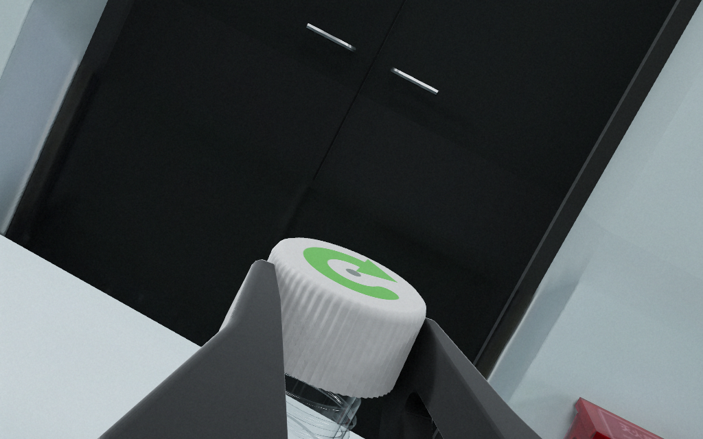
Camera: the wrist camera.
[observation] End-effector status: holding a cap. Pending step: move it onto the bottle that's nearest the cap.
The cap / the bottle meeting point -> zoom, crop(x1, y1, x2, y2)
crop(170, 169, 440, 439)
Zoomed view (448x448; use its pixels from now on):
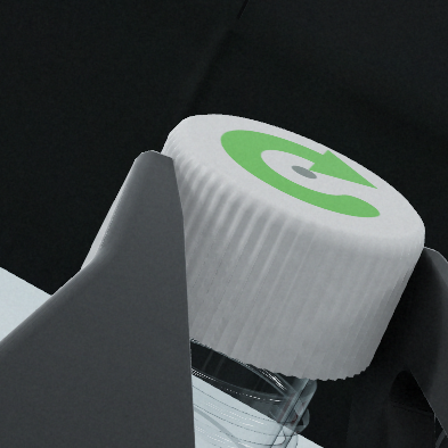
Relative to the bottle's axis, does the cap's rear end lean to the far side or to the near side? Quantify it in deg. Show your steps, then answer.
Lower end at [246, 301]
10 mm back along its center line: [280, 226]
If it were straight, that would be at [285, 227]
The difference has a component of 1.4 px to the near side
At about 2.33 px/mm, that's 1.4 / 2.33 = 0.6 mm
Its rear end leans asin(0.6 / 10) = 3° that way, so its lower end points to the far side
Answer: near side, 3°
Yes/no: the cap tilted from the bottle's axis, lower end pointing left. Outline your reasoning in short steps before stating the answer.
Lower end at [246, 301]
10 mm back along its center line: [280, 226]
If it were straight, that would be at [285, 227]
The difference has a component of 5.3 px left
At about 8.82 px/mm, that's 5.3 / 8.82 = 0.6 mm
Its rear end leans asin(0.6 / 10) = 3° that way, so its lower end points right
Answer: no
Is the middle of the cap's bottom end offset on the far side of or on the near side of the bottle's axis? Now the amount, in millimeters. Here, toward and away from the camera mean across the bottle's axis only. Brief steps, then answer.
Lower end at [246, 301], bottle at [214, 331]
Gap along the axis ≈ 5.1 mm
Pushed straight on, it lands at [226, 339]
Its miss has a component of 1.5 px to the near side
Scale that way ≈ 3.05 px/mm
Offset = 1.5 / 3.05 = 0.5 mm
Answer: near side, 0.5 mm
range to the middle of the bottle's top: 16.5 cm
